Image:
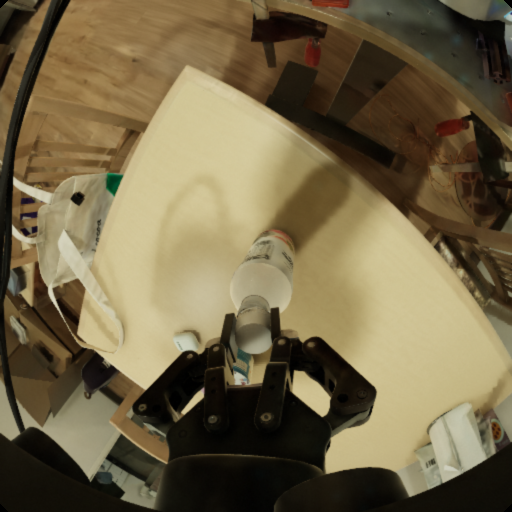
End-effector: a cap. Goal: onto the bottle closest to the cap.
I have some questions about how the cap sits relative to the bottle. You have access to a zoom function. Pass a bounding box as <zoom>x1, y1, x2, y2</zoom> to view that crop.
<zoom>200, 270, 300, 370</zoom>
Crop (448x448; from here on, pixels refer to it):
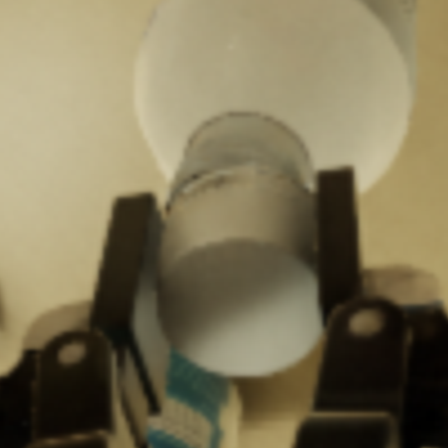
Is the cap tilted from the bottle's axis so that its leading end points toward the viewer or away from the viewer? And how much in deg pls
away, 5°
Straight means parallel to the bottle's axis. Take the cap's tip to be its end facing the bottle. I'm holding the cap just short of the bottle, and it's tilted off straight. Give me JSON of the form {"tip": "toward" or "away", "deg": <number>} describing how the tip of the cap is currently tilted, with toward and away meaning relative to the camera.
{"tip": "away", "deg": 5}
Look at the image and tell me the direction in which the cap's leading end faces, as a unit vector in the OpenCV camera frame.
[0.05, -0.26, 0.96]
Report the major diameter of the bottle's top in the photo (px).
133 px
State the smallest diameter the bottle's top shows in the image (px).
106 px
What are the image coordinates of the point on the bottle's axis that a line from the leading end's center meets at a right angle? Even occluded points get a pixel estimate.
(226, 235)
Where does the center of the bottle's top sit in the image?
(229, 225)
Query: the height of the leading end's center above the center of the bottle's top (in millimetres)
3.4 mm
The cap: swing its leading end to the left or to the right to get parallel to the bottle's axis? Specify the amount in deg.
right, 5°
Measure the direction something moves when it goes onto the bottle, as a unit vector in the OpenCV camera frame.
[0.16, -0.33, 0.93]
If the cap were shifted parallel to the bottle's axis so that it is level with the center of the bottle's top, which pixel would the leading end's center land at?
(251, 231)
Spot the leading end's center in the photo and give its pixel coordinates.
(248, 241)
